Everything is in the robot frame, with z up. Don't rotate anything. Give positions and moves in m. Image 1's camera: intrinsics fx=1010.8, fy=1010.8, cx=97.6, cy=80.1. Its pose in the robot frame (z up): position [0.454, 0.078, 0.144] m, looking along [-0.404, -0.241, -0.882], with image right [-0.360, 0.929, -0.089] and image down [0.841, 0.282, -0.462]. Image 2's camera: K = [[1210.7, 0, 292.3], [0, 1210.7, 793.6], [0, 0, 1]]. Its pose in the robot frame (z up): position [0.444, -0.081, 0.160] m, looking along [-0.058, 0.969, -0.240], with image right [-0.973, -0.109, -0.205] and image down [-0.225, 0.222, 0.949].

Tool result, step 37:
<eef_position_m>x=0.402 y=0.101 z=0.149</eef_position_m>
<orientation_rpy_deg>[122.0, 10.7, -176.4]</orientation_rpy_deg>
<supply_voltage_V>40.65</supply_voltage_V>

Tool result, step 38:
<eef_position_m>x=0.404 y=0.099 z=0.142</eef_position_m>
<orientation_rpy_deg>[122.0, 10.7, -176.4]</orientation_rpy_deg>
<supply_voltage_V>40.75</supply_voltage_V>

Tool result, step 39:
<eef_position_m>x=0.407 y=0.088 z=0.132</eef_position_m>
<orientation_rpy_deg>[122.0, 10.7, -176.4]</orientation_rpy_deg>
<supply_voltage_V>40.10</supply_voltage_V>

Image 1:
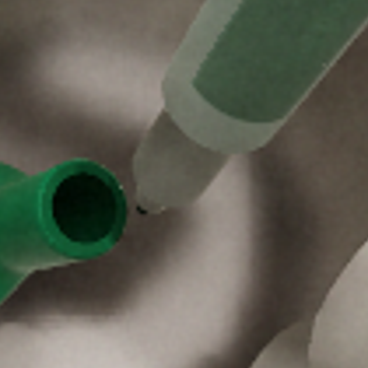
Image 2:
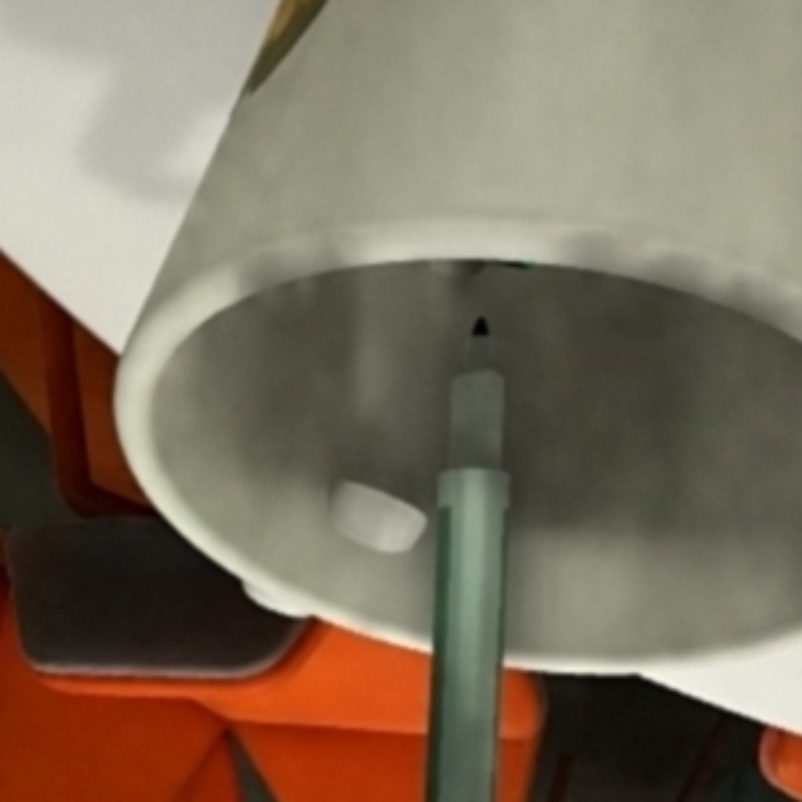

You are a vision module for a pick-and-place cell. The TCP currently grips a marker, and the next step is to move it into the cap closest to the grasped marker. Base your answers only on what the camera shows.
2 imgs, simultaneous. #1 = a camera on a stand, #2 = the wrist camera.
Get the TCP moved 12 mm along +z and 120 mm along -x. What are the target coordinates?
x=0.287 y=0.088 z=0.144

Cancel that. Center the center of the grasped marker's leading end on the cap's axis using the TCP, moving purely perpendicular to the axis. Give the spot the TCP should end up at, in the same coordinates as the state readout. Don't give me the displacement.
x=0.407 y=0.086 z=0.134
